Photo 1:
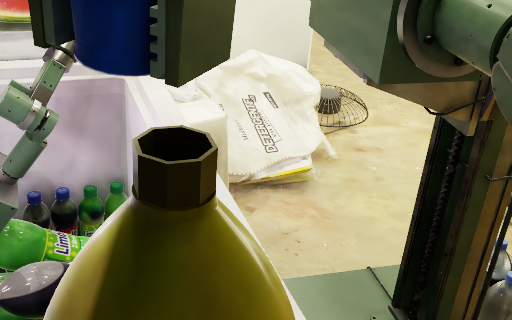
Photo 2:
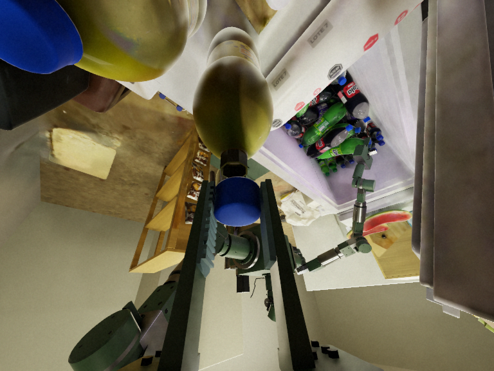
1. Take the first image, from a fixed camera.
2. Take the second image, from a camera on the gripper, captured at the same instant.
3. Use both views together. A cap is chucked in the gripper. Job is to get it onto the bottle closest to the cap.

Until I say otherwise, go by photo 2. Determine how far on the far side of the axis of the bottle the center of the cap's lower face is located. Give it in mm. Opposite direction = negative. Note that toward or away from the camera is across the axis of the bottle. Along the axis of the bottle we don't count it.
-13.3
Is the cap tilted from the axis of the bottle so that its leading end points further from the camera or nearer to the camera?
Further
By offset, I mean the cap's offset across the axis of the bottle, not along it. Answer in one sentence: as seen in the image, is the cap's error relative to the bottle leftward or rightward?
Its error is rightward.
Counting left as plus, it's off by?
-2.7 mm
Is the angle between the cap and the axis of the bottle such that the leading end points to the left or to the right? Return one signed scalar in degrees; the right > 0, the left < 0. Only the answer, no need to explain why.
1
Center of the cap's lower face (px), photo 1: x=137, y=48
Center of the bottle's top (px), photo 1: x=175, y=143
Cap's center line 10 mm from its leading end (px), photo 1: x=134, y=10
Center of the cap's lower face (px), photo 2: x=237, y=192
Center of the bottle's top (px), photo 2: x=233, y=171
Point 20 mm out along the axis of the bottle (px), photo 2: x=234, y=189
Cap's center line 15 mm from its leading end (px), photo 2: x=237, y=211
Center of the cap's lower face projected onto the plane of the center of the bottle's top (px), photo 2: x=237, y=160
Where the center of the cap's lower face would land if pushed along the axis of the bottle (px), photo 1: x=139, y=157
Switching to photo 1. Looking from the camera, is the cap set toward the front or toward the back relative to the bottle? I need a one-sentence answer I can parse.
It is set toward the front.
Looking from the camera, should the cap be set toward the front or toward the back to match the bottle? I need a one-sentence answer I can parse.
It should be set toward the back.
